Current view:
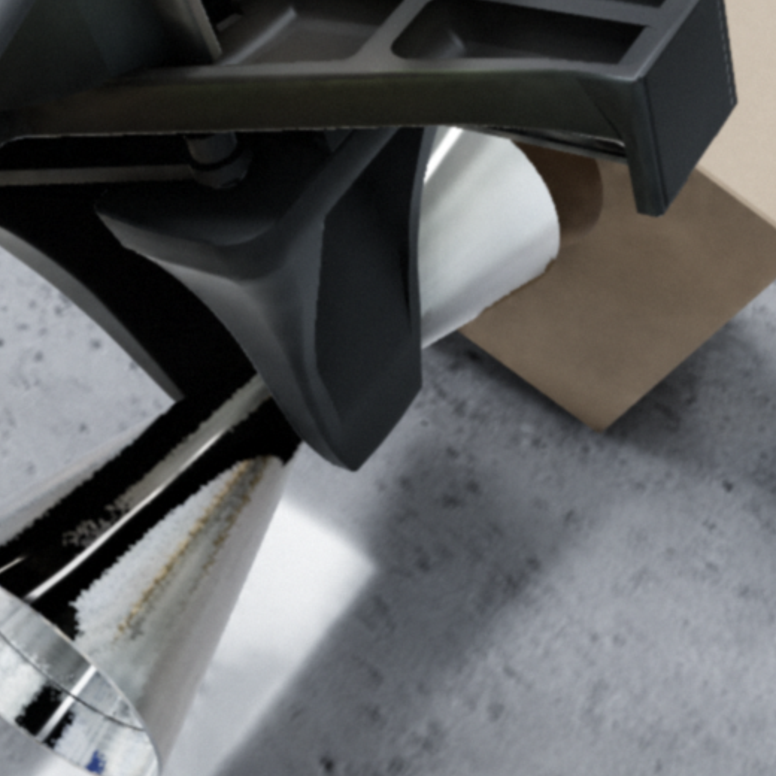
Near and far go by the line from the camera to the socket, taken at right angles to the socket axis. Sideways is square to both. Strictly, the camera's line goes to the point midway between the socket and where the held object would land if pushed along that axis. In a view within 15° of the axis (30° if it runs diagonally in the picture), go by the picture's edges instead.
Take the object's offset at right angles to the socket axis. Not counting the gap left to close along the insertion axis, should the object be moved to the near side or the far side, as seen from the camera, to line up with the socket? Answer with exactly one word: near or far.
far
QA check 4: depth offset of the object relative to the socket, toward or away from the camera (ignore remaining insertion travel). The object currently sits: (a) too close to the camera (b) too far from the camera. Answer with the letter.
a
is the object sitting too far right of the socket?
no
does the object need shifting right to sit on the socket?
yes
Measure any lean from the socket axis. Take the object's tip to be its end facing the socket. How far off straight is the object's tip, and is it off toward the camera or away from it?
2°, away from the camera
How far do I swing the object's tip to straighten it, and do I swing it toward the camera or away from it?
2°, toward the camera
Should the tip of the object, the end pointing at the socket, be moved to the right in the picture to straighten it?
No
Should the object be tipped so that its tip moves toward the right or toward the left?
Its tip should move toward the left.
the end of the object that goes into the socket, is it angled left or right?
right
